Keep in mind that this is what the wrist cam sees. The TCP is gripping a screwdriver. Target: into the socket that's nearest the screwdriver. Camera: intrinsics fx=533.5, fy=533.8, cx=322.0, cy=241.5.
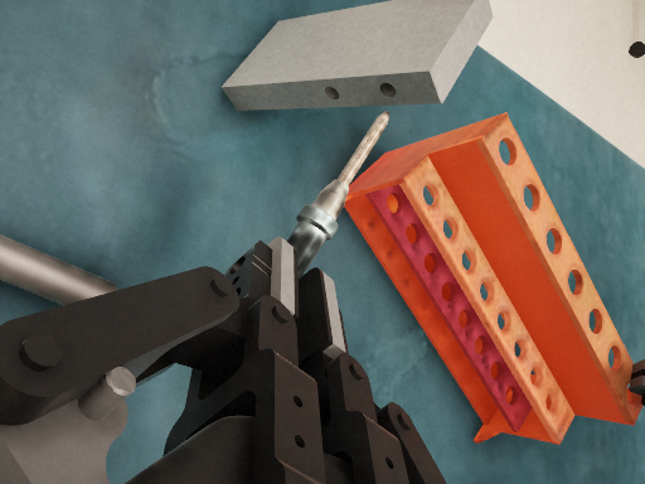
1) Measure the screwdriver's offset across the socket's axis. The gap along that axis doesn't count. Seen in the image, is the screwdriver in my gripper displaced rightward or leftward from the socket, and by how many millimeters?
Rightward, 4.4 mm
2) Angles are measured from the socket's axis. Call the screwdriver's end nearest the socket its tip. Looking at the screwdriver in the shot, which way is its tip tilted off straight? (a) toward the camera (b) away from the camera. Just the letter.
a
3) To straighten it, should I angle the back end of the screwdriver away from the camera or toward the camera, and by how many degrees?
Toward the camera, 7 degrees
